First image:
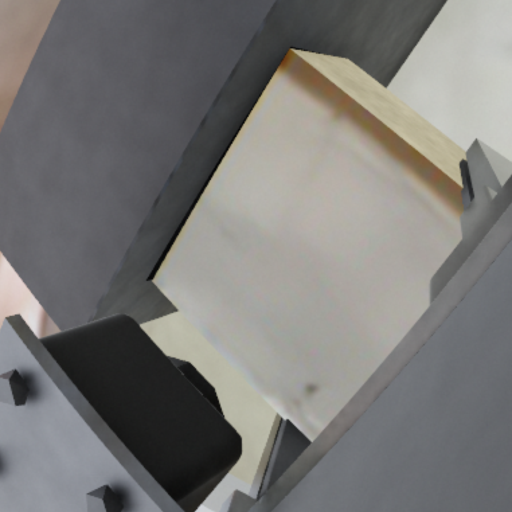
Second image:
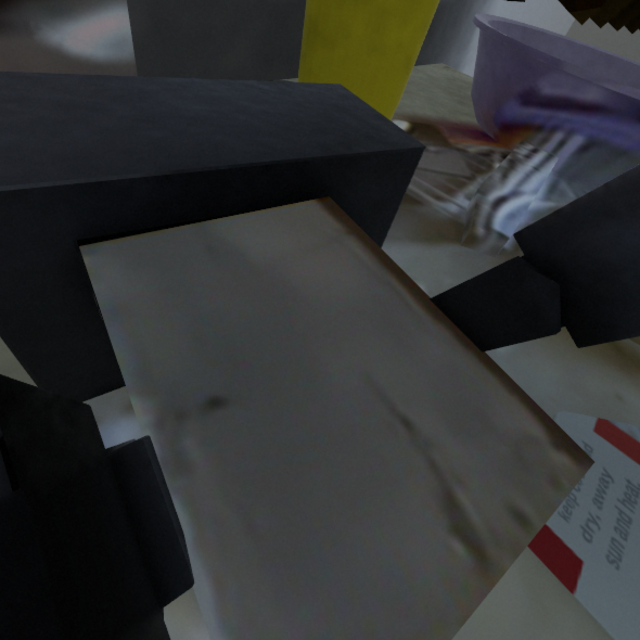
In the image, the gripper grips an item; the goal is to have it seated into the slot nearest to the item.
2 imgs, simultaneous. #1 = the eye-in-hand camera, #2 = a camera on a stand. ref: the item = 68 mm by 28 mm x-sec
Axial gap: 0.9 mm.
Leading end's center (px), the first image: (248, 170)
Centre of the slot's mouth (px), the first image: (245, 170)
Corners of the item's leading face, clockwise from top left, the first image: (289, 48), (347, 58), (218, 261), (151, 281)
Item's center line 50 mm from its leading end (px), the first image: (400, 309)
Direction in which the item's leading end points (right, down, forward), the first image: [-0.71, -0.62, 0.33]
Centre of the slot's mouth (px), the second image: (223, 255)
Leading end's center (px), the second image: (227, 255)
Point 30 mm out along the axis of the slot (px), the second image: (270, 329)
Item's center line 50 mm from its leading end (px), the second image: (316, 393)
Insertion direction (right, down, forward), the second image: [-0.54, -0.69, 0.48]
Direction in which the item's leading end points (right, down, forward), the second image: [-0.55, -0.68, 0.48]
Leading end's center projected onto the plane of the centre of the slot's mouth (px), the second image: (225, 253)
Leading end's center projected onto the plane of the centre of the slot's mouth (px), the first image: (245, 168)
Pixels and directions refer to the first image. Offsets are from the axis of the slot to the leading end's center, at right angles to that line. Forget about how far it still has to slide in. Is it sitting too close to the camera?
Yes
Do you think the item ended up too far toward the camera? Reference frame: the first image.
Yes
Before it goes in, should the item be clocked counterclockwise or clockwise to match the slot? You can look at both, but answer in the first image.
clockwise
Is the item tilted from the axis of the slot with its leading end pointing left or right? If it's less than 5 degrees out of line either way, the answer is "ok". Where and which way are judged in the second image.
ok
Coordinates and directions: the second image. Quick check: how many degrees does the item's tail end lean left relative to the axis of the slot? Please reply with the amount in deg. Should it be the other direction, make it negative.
-1
